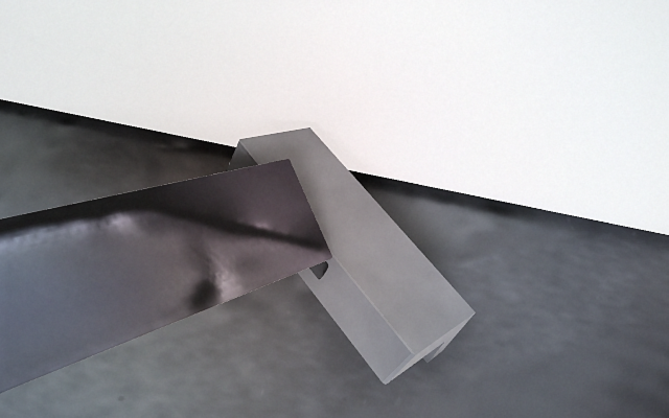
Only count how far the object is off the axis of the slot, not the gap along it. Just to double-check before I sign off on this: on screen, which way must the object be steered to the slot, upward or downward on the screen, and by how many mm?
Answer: Downward, 3.3 mm

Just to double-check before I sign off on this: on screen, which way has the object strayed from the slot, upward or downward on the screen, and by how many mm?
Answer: Upward, 3.3 mm

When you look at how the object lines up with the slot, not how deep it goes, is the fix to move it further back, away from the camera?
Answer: Yes

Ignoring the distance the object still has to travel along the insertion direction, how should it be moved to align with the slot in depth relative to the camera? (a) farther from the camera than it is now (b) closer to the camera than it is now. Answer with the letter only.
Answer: a

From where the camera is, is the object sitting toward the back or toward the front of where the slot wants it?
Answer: front

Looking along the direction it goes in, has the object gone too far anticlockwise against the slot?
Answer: No
